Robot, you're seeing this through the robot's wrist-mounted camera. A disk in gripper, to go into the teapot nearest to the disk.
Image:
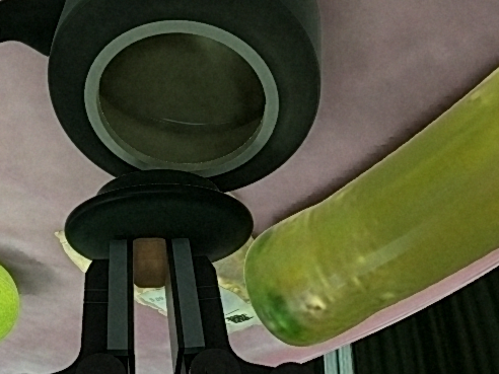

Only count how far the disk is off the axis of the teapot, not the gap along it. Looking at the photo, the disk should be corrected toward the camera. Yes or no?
Yes

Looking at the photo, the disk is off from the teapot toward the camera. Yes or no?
No

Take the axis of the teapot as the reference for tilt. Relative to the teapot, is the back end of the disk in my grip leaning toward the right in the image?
Yes

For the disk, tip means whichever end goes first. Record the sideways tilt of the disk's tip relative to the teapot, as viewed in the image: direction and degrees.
Left, 9.7°

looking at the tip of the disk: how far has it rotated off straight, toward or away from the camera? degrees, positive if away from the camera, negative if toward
-12.1°

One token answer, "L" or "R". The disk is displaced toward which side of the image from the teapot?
L

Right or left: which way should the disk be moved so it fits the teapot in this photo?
right

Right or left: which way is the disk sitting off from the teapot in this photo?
left
